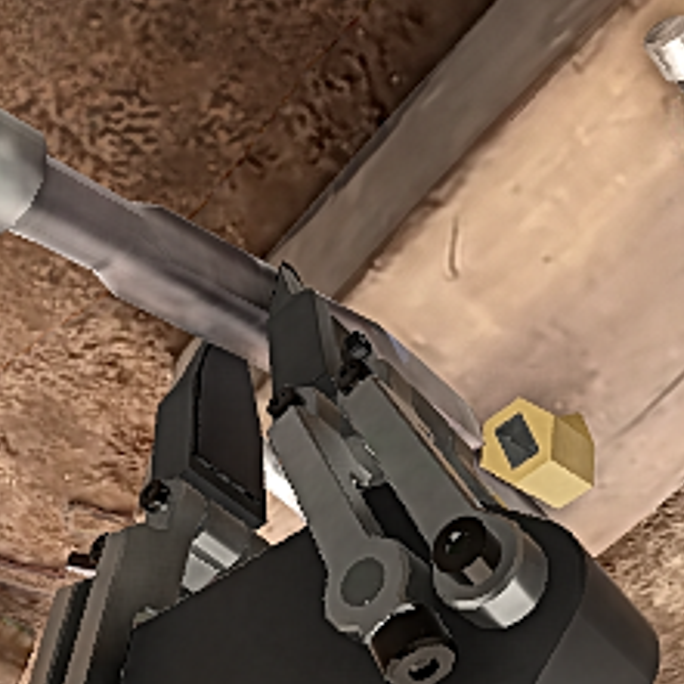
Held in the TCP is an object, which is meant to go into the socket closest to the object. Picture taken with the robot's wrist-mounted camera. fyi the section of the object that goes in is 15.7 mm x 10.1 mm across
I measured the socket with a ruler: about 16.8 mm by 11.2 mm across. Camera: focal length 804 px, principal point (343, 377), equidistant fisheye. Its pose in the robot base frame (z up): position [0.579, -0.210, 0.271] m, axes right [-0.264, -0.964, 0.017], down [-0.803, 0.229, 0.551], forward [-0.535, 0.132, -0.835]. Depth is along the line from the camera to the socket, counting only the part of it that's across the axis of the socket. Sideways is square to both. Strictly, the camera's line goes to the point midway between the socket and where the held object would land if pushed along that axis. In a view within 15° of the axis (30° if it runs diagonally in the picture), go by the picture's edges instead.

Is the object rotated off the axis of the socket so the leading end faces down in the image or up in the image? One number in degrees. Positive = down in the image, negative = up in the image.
-1

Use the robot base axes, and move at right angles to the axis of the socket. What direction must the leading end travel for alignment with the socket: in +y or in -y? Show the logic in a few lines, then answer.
Move down in the image ≈ -4.8 mm, along [-0.57, 0.70, 0.43]
Move away from the camera ≈ -1.9 mm, along [0.08, 0.57, -0.82]
y: -4.8 × 0.7 + -1.9 × 0.57 = -4.4 mm
Answer: -y

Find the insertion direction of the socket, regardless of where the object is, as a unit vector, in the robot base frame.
[-0.82, -0.43, -0.38]

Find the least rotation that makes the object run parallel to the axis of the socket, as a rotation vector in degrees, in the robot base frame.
[-6, 8, 4]

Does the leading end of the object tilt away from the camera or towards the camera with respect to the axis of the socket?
away

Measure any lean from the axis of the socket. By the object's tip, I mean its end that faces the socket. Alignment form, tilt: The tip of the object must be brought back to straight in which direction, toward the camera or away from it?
The tip must be brought back 11° toward the camera.

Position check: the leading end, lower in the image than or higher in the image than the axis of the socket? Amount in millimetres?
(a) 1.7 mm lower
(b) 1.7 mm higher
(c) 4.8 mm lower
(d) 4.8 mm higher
c

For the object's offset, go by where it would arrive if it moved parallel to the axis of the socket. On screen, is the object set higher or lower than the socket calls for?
lower

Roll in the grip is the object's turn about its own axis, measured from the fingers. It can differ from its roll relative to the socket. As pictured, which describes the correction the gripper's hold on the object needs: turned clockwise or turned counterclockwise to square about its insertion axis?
It needs to be turned counterclockwise.

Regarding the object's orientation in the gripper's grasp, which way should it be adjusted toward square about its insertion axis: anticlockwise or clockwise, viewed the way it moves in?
Anticlockwise

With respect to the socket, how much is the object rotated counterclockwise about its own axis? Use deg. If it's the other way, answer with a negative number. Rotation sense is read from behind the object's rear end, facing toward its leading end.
-9

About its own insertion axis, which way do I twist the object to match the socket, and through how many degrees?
Counterclockwise, through 9 degrees.

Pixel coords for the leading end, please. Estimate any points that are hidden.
(473, 429)

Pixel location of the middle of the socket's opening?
(516, 440)

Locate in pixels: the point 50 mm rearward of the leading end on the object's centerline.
(411, 396)

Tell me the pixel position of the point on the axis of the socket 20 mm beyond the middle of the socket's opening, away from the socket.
(490, 424)

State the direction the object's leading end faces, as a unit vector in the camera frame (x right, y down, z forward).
[0.51, 0.26, 0.82]

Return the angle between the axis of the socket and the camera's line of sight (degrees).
33 degrees

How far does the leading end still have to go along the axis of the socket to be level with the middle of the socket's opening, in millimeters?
24.8 mm

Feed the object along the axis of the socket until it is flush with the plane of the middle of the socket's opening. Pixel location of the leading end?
(506, 449)
